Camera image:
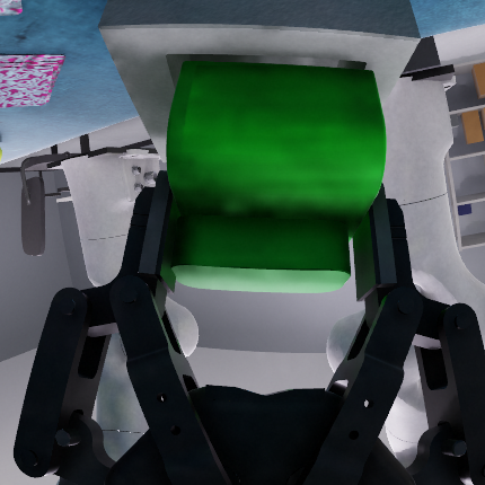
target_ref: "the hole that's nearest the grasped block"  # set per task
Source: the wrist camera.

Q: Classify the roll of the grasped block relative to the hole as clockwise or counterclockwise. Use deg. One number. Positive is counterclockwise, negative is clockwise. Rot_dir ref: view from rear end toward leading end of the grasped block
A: 1
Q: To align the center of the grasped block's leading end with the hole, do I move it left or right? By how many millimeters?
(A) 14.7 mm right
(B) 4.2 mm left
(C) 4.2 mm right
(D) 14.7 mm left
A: B
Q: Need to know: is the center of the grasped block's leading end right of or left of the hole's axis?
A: Right
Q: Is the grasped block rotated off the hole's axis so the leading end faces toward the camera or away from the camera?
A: Away
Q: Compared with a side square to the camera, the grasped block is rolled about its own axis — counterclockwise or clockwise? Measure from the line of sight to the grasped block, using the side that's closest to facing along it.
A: Clockwise
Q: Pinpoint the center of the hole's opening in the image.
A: (263, 109)
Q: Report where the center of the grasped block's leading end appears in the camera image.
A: (274, 126)
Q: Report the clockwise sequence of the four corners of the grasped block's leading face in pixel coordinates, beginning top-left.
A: (182, 59), (374, 69), (338, 174), (201, 168)
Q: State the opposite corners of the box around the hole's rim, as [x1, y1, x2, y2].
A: [164, 53, 367, 148]
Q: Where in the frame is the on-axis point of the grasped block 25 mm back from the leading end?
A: (272, 184)
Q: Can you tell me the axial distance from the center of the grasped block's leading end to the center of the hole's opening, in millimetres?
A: 7.4
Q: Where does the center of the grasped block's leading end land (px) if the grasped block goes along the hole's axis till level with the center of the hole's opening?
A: (274, 109)
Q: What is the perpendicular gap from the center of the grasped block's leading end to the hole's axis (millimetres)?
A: 4.3
